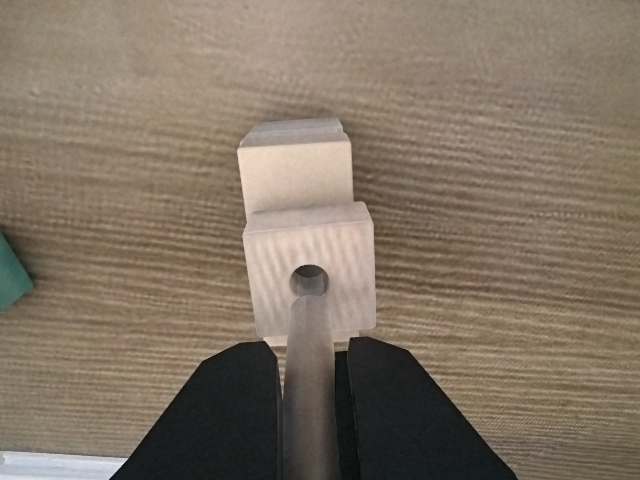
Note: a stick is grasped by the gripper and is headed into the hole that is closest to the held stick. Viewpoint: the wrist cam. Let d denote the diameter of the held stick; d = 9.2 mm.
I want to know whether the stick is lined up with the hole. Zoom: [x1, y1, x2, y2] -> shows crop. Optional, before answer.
[200, 220, 400, 420]
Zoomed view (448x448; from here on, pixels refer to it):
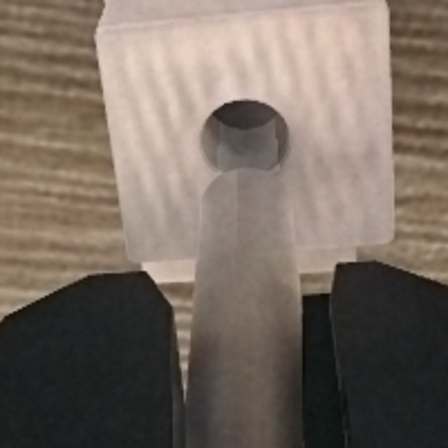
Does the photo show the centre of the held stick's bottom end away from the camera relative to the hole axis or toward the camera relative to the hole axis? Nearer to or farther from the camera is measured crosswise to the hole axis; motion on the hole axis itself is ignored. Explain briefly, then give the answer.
Leading end at (246, 206), hole at (245, 142)
Gap along the axis ≈ 9.2 mm
Pushed straight in, it lands at (246, 162)
Its miss has a component of 20.1 px away from the camera
Scale that way ≈ 8.26 px/mm
Offset = 20.1 / 8.26 = 2.4 mm
So: away
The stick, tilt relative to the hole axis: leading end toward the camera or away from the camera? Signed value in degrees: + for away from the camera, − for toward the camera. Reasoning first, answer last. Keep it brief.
Leading end at (246, 206)
30 mm back along its center line: (248, 423)
If it were straight, that would be at (247, 422)
The difference has a component of 1.4 px away from the camera
At about 11.0 px/mm, that's 1.4 / 11.0 = 0.1 mm
Its tail end leans asin(0.1 / 30) = 0° that way
So: 0
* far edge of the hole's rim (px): (245, 182)
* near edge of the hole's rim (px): (245, 101)
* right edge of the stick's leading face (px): (292, 206)
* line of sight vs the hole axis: 27°
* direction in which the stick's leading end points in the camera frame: [-0.02, -0.37, 0.93]
